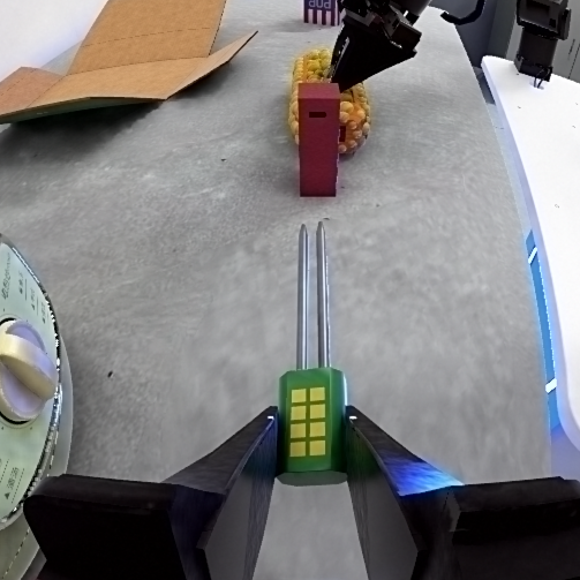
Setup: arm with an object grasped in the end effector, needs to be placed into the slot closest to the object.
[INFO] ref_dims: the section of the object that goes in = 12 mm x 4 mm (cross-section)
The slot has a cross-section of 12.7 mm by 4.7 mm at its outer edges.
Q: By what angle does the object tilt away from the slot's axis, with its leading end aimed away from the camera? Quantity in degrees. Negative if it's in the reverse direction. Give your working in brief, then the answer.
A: If it were straight, the object would be seen about 41° from end-on
It's seen about 40° from end-on
Its tail end leans 41 - 40 = 1° towards the camera, so its leading end points away from the camera
Answer: 1

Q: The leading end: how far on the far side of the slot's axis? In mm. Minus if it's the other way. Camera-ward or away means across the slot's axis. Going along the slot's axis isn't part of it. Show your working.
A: Leading end at [311, 223], slot at [317, 114]
Gap along the axis ≈ 118.0 mm
Pushed straight in, it lands at [309, 112]
Its miss has a component of 2.5 px towards the camera
Scale that way ≈ 1.27 px/mm
Offset = 2.5 / 1.27 = 2.0 mm
Answer: -2.0

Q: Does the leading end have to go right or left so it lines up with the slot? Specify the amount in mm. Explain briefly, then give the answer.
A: Leading end at [311, 223], slot at [317, 114]
Gap along the axis ≈ 118.0 mm
Pushed straight in, it lands at [309, 112]
Its miss has a component of 7.7 px left
Scale that way ≈ 1.5 px/mm
Offset = 7.7 / 1.5 = 5.1 mm
Answer: right, 5.1 mm

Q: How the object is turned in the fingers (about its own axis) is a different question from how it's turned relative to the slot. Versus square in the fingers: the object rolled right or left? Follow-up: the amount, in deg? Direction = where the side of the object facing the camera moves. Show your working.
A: Across its leading end, its midline runs from [301, 225] to [322, 222]
Square in the fingers, that would run from [300, 223] to [322, 223]
So it's rolled about 12° left
Answer: left, 12°

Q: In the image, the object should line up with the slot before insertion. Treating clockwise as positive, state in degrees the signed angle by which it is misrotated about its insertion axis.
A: -12°

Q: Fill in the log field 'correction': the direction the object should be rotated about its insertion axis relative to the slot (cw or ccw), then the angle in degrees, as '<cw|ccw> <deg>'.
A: cw 12
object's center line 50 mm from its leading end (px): [312, 306]
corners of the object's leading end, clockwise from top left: [300, 223], [322, 220], [323, 223], [301, 227]
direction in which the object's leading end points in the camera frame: [0.02, -0.85, 0.52]
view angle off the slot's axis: 26°
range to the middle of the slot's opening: 29.9 cm
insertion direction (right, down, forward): [0.02, -0.87, 0.50]
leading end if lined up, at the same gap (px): [323, 226]
